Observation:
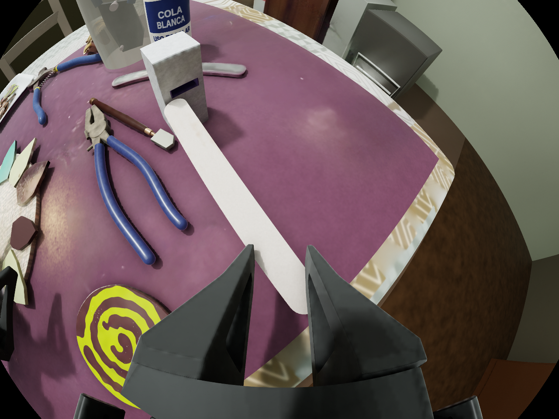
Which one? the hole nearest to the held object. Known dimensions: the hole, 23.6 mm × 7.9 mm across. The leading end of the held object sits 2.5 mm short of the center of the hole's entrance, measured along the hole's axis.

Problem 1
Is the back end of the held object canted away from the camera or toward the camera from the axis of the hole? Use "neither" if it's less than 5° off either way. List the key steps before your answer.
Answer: Leading end at [172, 102]
50 mm back along its center line: [196, 142]
If it were straight, that would be at [202, 140]
The difference has a component of 2.3 px toward the camera
At about 0.81 px/mm, that's 2.3 / 0.81 = 2.8 mm
Its back end leans asin(2.8 / 50) = 3° that way, so its leading end points away from the camera
Final answer: neither

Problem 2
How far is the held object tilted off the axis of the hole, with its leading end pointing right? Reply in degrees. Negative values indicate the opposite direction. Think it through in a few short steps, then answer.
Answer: Leading end at [172, 102]
50 mm back along its center line: [196, 142]
If it were straight, that would be at [202, 140]
The difference has a component of 4.8 px left
At about 1.47 px/mm, that's 4.8 / 1.47 = 3.3 mm
Its back end leans asin(3.3 / 50) = 4° that way, so its leading end points right
Final answer: 4

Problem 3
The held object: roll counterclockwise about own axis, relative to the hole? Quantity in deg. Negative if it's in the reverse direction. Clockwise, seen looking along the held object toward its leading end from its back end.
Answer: 8
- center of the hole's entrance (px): [184, 87]
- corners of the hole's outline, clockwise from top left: [170, 91], [197, 78], [198, 85], [172, 98]
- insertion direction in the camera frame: [-0.64, -0.76, 0.13]
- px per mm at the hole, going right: 1.3
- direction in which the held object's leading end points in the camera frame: [-0.58, -0.79, 0.19]
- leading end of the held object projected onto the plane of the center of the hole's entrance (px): [171, 101]
